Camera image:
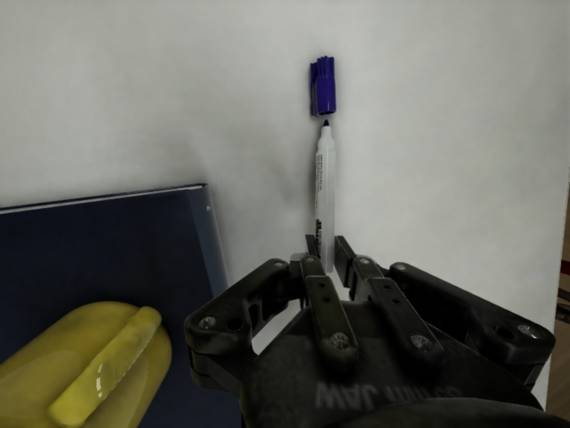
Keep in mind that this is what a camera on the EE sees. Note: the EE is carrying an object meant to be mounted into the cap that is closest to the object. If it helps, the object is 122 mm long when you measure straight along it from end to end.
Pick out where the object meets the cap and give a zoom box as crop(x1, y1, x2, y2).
crop(280, 70, 380, 170)
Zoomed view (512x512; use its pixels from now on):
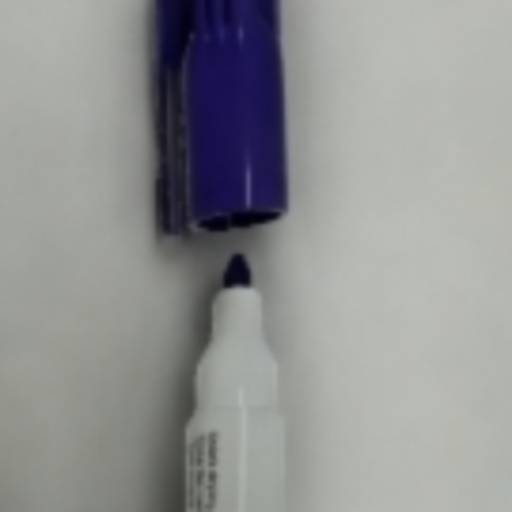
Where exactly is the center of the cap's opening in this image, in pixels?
(238,220)
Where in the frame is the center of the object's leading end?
(237,254)
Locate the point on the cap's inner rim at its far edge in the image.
(238,228)
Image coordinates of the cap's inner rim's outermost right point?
(281,214)
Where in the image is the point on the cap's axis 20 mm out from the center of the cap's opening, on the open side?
(243,352)
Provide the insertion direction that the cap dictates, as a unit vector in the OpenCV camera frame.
[-0.09, -0.97, -0.24]
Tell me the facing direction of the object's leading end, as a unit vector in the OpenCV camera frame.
[0.04, -0.99, 0.12]
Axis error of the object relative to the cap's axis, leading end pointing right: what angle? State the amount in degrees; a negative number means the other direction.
3
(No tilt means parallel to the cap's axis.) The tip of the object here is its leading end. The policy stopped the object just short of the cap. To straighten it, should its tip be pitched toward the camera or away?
Its tip should be pitched toward the camera.
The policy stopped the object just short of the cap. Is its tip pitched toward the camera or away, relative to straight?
Its tip is pitched away from the camera.
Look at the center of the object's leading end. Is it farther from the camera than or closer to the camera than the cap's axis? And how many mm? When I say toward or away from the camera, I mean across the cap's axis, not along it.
Unclear from this view: somewhere between 4.0 mm closer and 9.0 mm farther. A closer look or another angle would help.
